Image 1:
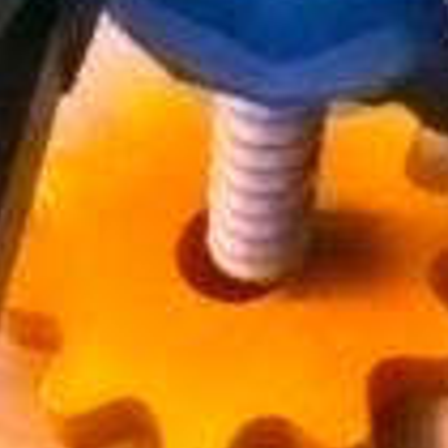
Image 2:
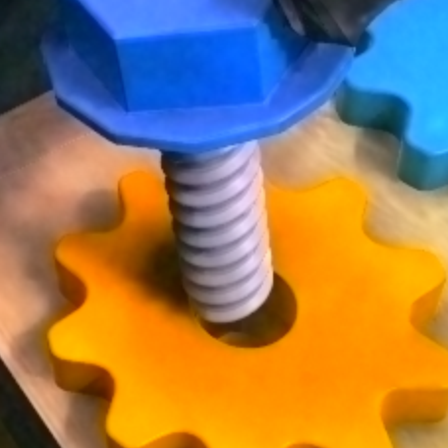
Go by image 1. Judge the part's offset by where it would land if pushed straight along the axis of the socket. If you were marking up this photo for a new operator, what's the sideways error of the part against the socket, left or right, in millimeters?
Right, 2 mm
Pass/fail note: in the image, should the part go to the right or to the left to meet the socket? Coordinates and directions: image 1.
To the left
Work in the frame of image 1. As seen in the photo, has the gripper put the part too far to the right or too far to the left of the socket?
It has put it too far to the right.
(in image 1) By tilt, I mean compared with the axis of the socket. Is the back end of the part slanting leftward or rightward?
It slants rightward.
